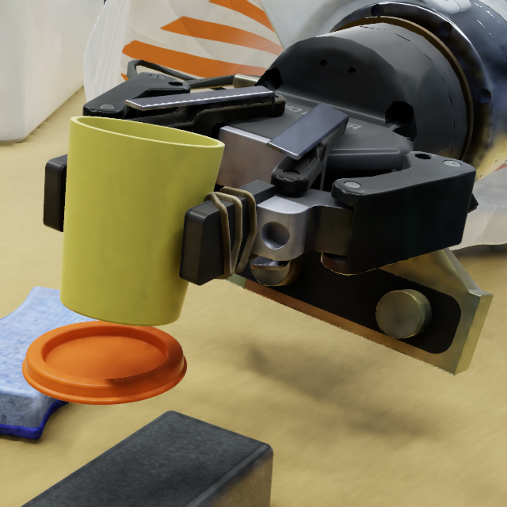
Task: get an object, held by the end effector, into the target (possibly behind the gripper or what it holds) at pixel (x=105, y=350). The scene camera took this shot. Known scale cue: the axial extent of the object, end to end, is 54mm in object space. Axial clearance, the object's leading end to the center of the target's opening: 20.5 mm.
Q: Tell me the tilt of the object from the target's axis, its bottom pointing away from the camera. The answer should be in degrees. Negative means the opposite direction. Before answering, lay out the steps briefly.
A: If it were straight, the object would be seen about 67° from end-on
It's seen about 75° from end-on
Its upper end leans 75 - 67 = 8° away from the camera, so its bottom points toward the camera
Answer: -8
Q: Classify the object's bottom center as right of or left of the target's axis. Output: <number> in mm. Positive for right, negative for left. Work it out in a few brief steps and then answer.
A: Bottom at [120, 308], target at [105, 350]
Gap along the axis ≈ 20.5 mm
Pushed straight in, it lands at [119, 370]
Its miss has a component of 14.5 px right
Scale that way ≈ 3.24 px/mm
Offset = 14.5 / 3.24 = 4.5 mm
Answer: +4.5
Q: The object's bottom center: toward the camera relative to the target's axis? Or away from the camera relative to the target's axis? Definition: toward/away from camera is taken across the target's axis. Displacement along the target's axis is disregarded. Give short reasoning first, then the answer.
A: Bottom at [120, 308], target at [105, 350]
Gap along the axis ≈ 20.5 mm
Pushed straight in, it lands at [119, 370]
Its miss has a component of 19.7 px toward the camera
Scale that way ≈ 1.4 px/mm
Offset = 19.7 / 1.4 = 14.1 mm
Answer: Toward
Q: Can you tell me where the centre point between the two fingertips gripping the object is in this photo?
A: [112, 223]
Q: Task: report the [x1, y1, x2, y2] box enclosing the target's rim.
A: [42, 325, 167, 378]
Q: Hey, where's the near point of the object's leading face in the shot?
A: [121, 325]
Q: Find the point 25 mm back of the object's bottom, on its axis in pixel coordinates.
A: [132, 227]
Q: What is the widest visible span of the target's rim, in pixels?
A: 125 px
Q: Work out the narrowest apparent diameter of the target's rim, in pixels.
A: 53 px
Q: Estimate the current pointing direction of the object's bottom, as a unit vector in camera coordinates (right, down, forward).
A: [-0.18, 0.96, 0.19]
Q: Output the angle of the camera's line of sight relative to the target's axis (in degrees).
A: 65°
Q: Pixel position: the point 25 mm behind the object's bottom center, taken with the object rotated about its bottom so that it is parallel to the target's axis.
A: [120, 229]
